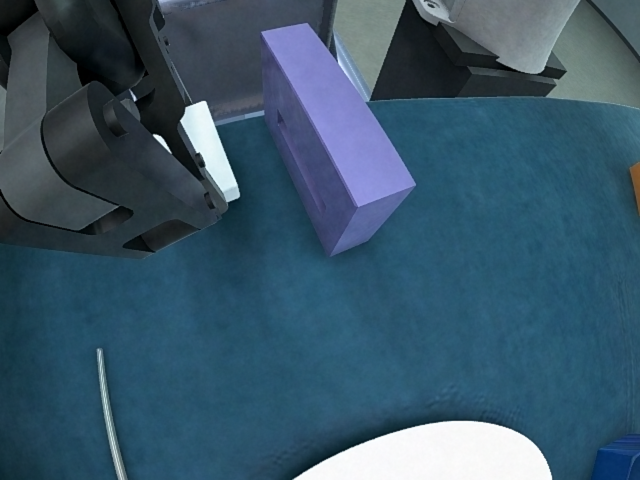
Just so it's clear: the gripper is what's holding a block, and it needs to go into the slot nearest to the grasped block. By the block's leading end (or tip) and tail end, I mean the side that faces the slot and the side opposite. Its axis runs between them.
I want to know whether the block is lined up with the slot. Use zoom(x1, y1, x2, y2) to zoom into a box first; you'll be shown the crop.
zoom(90, 0, 390, 300)
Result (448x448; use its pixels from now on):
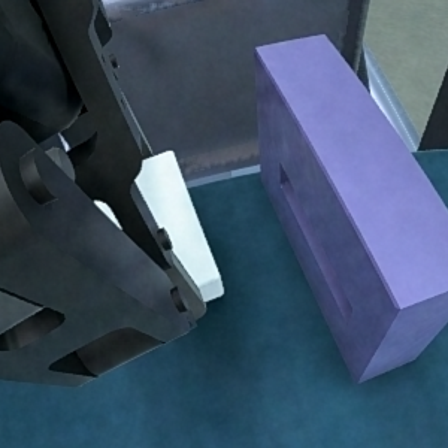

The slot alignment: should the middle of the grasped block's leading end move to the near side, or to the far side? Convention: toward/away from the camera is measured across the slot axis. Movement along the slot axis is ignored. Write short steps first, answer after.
Leading end at [196, 216], slot at [312, 239]
Gap along the axis ≈ 31.2 mm
Pushed straight in, it lands at [285, 186]
Its miss has a component of 10.1 px to the far side
Scale that way ≈ 0.71 px/mm
Offset = 10.1 / 0.71 = 14.2 mm
So: Near side

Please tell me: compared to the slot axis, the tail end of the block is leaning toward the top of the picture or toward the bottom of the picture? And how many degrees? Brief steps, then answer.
Leading end at [196, 216]
10 mm back along its center line: [167, 227]
If it were straight, that would be at [167, 227]
The difference has a component of 0.1 px toward the bottom of the picture
At about 3.01 px/mm, that's 0.1 / 3.01 = 0.0 mm
Its tail end leans asin(0.0 / 10) = 0° that way
So: 0°

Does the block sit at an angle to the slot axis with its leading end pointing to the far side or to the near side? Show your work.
If it were straight, the block would be seen about 89° from end-on
It's seen about 87° from end-on
Its tail end leans 89 - 87 = 2° to the near side, so its leading end points to the far side
So: Far side

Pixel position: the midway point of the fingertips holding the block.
[144, 233]

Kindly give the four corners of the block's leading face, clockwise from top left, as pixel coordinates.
[172, 148], [221, 277], [225, 295], [177, 170]
